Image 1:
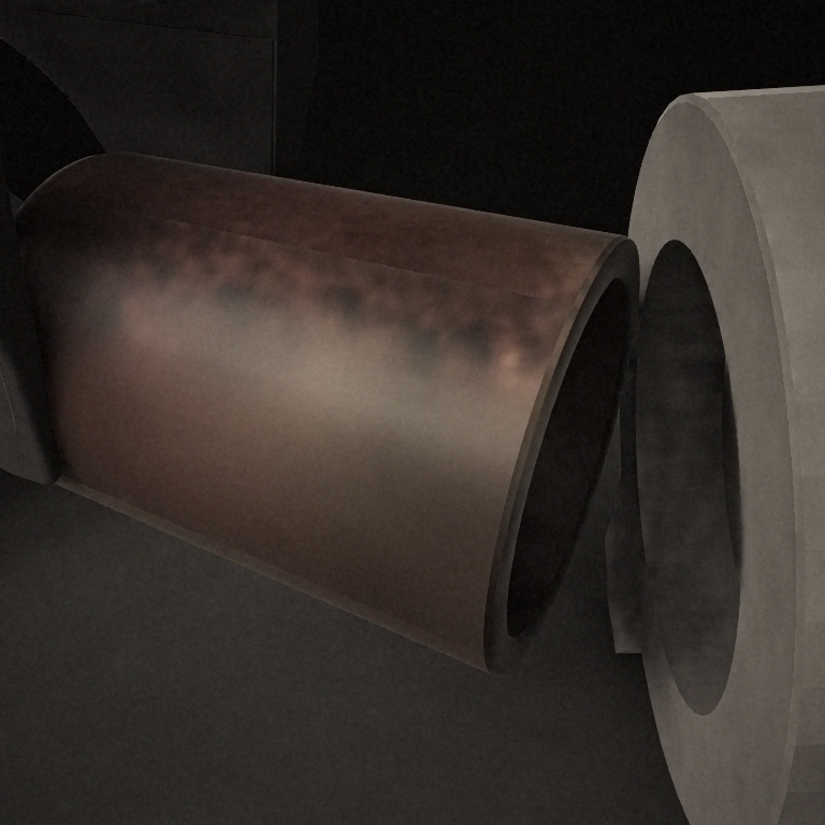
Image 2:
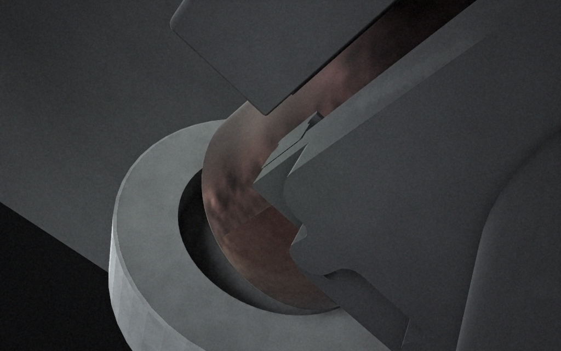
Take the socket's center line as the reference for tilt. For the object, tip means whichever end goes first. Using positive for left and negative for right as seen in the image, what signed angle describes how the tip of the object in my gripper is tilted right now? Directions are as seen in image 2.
21.8°
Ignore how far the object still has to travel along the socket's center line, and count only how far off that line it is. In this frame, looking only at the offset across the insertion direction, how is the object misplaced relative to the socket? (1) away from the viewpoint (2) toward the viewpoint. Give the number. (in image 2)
2
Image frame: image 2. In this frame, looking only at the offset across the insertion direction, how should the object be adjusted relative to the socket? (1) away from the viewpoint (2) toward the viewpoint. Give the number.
1
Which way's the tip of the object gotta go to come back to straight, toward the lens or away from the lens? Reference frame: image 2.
Toward
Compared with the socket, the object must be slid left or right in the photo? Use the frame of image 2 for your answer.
Left
